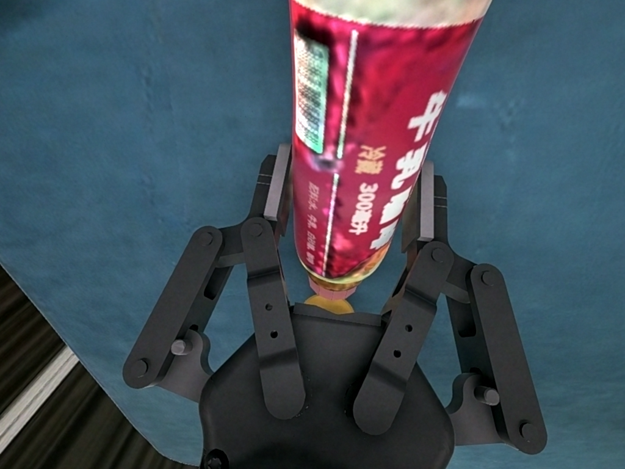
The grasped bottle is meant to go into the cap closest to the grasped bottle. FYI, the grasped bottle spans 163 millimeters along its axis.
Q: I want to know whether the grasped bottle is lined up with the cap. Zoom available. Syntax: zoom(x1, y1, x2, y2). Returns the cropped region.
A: zoom(210, 90, 540, 420)
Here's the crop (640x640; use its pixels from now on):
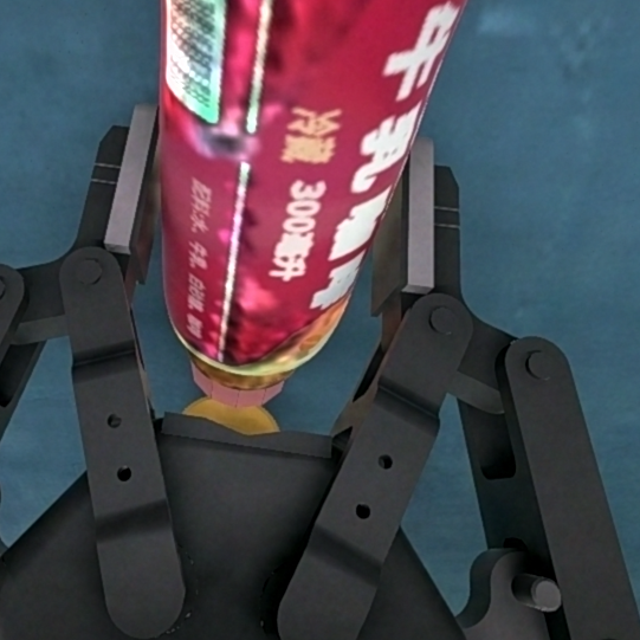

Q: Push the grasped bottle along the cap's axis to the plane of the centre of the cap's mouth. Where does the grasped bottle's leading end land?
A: [230, 425]

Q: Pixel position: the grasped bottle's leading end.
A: [238, 364]

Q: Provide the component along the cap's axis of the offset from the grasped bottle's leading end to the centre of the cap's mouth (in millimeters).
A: 29.8 mm

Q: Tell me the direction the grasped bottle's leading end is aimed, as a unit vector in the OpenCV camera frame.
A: [-0.05, 0.64, 0.77]

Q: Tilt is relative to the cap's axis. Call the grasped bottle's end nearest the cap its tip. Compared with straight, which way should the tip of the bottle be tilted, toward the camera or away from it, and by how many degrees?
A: Toward the camera, 15°

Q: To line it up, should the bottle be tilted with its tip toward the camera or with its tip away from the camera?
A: Tilt it 15° with its tip toward the camera.

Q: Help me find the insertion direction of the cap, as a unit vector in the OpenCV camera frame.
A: [-0.07, 0.82, 0.57]

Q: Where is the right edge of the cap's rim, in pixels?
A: [275, 440]

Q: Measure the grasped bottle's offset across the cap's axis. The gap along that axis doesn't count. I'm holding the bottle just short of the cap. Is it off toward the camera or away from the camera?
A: It's off away from the camera.

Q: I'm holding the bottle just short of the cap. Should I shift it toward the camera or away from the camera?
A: I should shift it toward the camera.

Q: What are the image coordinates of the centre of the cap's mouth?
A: [228, 432]

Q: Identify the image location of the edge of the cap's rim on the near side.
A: [222, 470]
